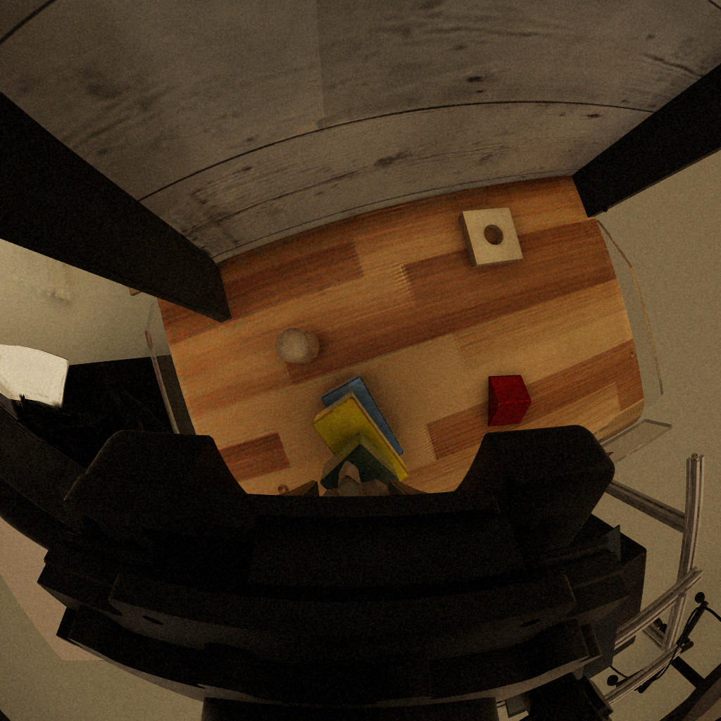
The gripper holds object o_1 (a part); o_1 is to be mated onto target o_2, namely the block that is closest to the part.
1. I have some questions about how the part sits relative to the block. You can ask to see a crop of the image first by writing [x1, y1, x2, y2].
[250, 370, 420, 540]
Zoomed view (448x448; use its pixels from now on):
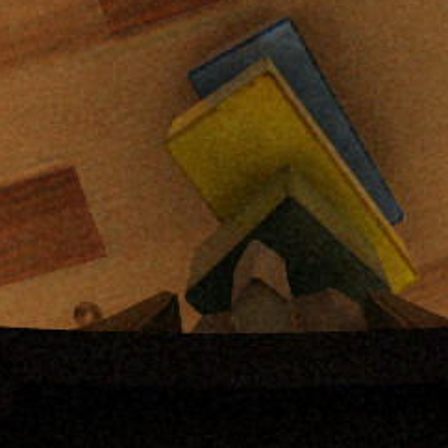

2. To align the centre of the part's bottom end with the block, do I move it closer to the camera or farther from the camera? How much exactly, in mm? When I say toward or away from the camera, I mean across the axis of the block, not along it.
closer, 2.3 mm

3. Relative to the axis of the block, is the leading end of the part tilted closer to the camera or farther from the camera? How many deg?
farther, 3.4°

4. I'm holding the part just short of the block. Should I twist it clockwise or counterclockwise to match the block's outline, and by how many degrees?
Clockwise, 11.7 degrees.
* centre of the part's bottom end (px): [271, 324]
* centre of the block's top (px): [289, 298]
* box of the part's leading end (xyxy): [180, 236, 363, 407]
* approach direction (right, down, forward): [-0.04, -0.02, 1.00]

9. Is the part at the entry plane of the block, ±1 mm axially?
no
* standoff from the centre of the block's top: 6.9 mm
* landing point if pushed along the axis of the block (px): [270, 311]
